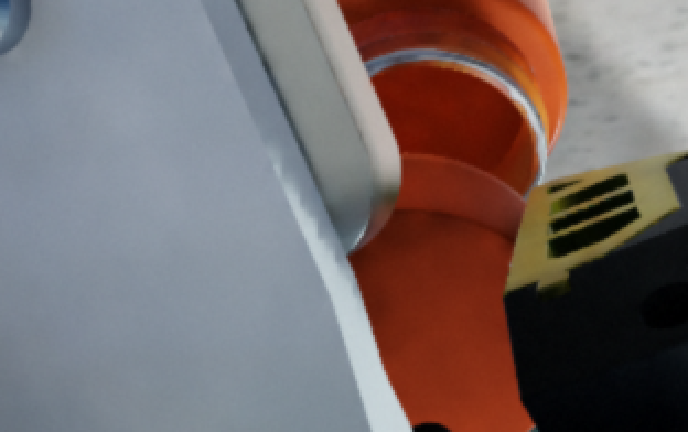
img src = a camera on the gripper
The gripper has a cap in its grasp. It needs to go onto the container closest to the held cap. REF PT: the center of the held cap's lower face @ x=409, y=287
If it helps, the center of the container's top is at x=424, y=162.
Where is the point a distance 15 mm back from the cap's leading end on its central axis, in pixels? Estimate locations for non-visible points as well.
x=407, y=340
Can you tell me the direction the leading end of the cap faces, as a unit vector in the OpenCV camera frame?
[0.00, -0.52, 0.85]
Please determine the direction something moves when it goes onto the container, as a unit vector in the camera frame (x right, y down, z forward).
[-0.03, -0.64, 0.77]
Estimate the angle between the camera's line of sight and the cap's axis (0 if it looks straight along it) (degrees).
33.4°
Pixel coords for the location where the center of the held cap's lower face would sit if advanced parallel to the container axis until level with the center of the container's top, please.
x=408, y=238
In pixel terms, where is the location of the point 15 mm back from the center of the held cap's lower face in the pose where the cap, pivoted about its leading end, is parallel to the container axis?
x=410, y=350
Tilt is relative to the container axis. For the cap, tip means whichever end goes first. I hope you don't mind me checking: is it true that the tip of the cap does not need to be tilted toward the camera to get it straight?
No
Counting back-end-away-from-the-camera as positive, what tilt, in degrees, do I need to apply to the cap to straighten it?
8.0 degrees
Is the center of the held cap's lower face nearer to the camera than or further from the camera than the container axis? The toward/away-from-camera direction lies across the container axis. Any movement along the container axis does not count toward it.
Further
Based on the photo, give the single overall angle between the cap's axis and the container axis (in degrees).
8.2°
